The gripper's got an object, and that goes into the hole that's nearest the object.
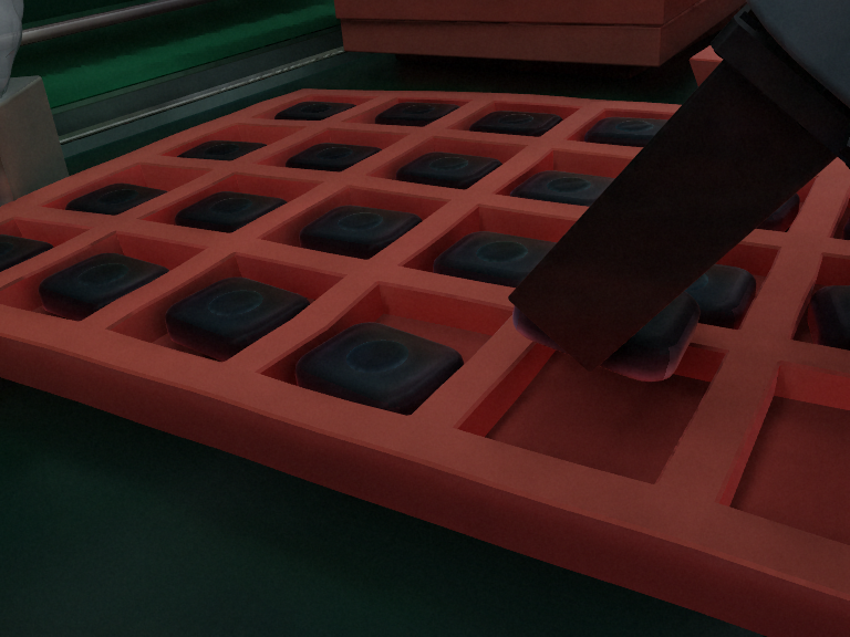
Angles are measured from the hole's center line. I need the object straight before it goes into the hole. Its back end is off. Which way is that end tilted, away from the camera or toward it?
Toward the camera.
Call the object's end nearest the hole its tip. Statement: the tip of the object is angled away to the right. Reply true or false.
false
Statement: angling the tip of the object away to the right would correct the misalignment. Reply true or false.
true
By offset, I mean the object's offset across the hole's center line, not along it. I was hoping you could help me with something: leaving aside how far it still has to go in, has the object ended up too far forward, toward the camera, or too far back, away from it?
back
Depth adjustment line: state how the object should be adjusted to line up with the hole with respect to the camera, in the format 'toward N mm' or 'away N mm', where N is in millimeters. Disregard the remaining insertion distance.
toward 16 mm
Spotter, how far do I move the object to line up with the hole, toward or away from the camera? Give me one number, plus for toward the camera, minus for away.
+16 mm
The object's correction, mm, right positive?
-1 mm
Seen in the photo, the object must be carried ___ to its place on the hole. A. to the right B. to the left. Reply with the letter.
B
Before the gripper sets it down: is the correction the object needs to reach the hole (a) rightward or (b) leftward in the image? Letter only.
b
